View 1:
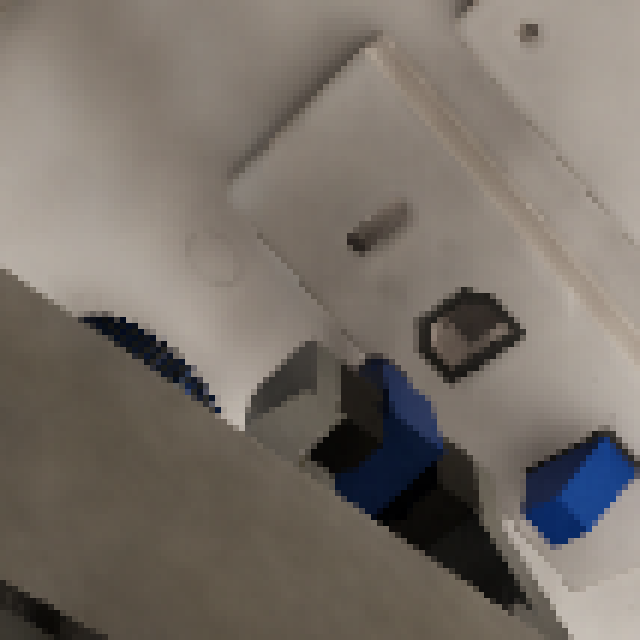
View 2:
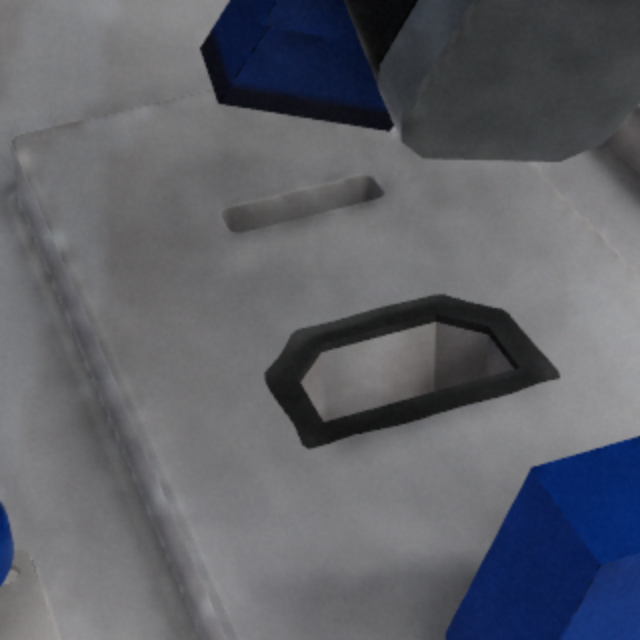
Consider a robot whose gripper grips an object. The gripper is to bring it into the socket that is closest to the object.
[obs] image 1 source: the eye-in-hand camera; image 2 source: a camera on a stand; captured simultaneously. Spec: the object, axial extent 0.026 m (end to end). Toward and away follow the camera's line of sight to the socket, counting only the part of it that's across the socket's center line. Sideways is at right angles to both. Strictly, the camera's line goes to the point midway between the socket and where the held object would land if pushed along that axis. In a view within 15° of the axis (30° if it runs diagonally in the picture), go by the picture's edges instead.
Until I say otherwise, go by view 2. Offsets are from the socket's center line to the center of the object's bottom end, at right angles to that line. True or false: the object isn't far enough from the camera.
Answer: False
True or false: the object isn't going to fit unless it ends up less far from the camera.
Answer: True
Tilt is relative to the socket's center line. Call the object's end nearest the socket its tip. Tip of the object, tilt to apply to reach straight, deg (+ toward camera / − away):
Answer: 10.2°
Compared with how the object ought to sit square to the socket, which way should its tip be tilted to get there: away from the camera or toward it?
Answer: Toward it
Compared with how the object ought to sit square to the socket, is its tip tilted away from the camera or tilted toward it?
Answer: Away from the camera
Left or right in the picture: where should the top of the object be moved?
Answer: Left
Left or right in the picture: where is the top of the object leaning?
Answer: Right
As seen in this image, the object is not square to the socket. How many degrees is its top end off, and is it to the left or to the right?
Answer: 31.1 degrees, to the right
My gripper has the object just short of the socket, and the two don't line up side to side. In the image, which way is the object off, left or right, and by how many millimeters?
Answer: Left, 8 mm
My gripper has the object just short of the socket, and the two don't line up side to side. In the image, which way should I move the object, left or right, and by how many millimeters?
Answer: Right, 8 mm
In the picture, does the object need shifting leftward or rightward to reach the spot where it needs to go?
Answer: It needs shifting rightward.
